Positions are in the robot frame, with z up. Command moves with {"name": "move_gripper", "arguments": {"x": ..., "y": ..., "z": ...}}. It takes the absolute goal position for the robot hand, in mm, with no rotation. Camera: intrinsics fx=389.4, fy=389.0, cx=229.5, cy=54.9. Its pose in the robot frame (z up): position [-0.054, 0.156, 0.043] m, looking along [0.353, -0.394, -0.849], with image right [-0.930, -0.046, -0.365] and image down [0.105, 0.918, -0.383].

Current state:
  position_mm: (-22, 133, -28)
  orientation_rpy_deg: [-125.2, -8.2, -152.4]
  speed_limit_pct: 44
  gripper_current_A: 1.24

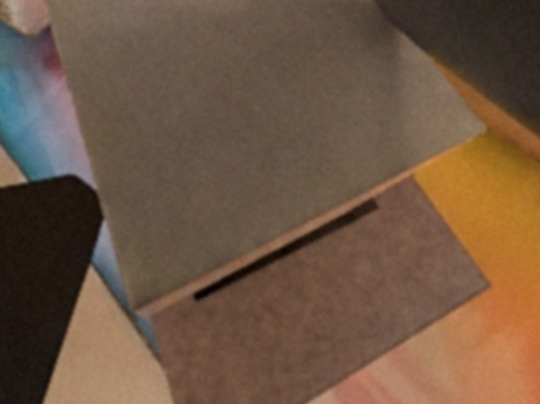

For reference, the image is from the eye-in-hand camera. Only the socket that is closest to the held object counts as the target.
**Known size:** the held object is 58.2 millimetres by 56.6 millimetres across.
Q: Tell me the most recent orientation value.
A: [-125.2, -8.2, -152.4]
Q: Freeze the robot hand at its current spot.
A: {"name": "move_gripper", "arguments": {"x": -22, "y": 133, "z": -28}}
